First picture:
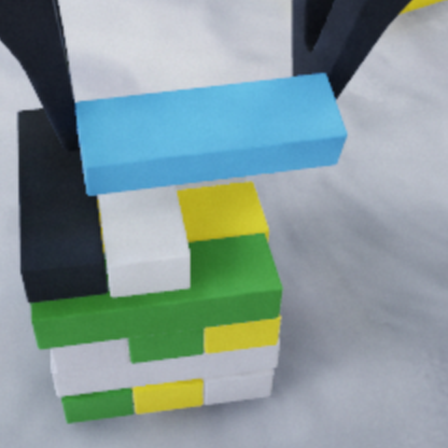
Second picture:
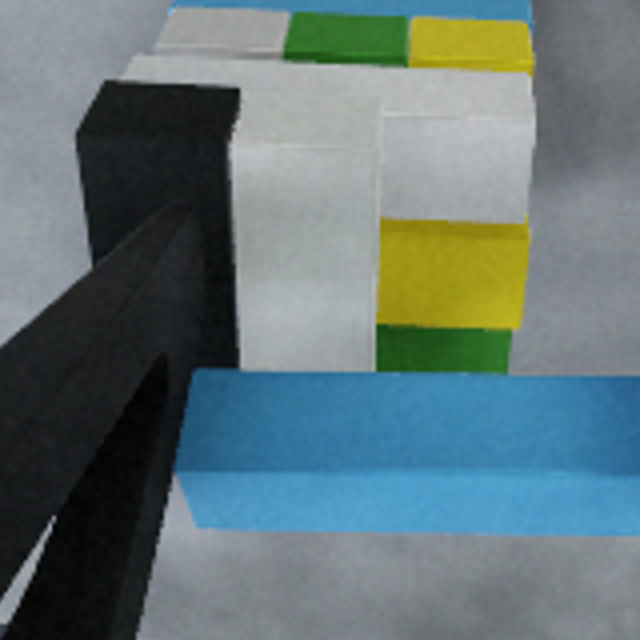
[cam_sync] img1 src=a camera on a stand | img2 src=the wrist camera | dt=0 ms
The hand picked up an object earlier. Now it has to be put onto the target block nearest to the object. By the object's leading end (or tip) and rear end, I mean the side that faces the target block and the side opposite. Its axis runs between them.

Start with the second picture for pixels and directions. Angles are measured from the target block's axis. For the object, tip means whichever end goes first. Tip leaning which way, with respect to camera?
Toward the camera.
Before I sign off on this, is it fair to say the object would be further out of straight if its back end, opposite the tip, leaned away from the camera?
Yes
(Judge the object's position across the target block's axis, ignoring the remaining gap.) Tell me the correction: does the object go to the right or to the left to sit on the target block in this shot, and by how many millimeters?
To the right, 2.9 millimeters
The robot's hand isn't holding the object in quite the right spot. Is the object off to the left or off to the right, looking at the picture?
It's off to the left.
